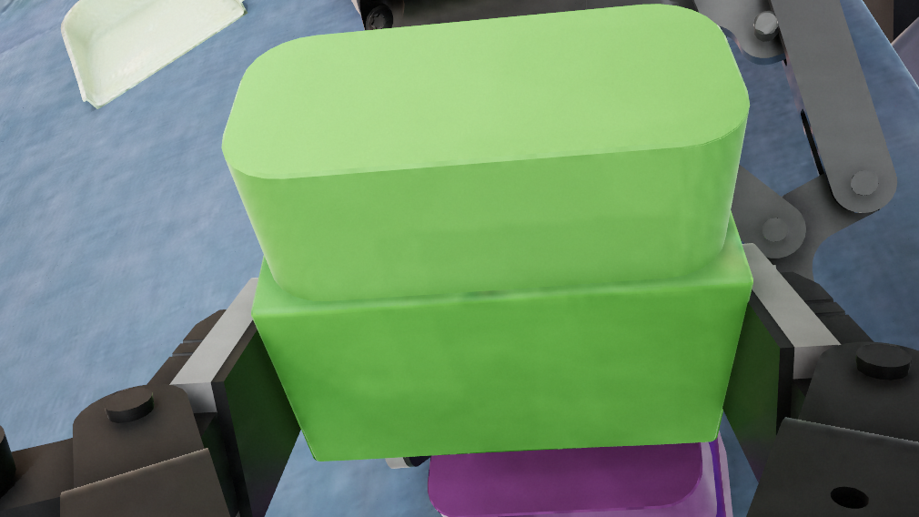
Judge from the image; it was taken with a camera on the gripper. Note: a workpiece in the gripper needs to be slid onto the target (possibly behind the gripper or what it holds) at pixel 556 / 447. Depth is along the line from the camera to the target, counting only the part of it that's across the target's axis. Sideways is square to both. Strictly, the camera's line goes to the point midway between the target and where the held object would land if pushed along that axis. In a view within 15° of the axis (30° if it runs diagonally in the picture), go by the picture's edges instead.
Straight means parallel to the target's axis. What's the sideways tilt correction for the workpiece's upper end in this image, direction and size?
Left, 15°

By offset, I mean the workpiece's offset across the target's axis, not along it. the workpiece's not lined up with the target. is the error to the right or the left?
to the right

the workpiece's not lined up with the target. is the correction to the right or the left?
to the left

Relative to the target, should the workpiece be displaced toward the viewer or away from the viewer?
Toward the viewer

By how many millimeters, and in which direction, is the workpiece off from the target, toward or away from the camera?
5 mm away from the camera

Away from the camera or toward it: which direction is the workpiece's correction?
Toward the camera.

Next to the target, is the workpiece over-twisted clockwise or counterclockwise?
counterclockwise
